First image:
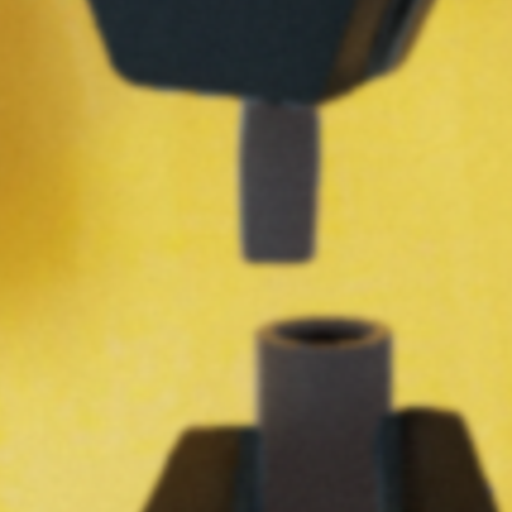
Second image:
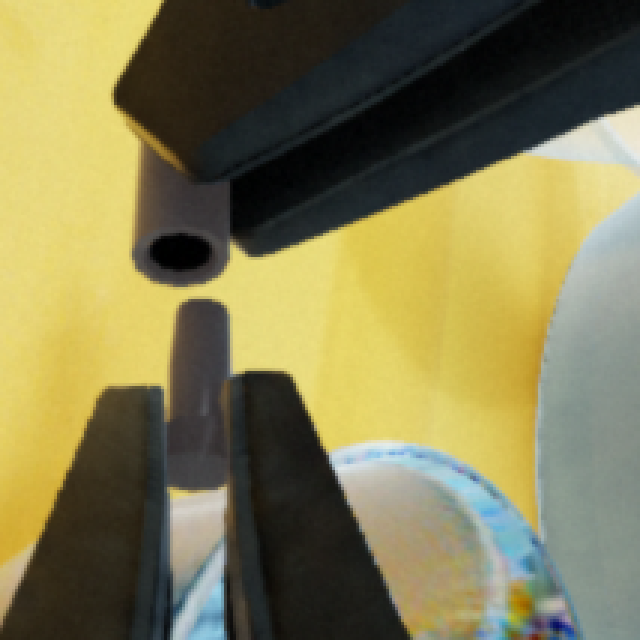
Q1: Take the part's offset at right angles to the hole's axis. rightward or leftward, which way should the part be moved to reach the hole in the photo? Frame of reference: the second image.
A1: leftward

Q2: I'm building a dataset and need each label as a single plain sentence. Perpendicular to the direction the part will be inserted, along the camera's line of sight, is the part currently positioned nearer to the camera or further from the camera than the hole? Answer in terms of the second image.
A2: It is positioned further from the camera.
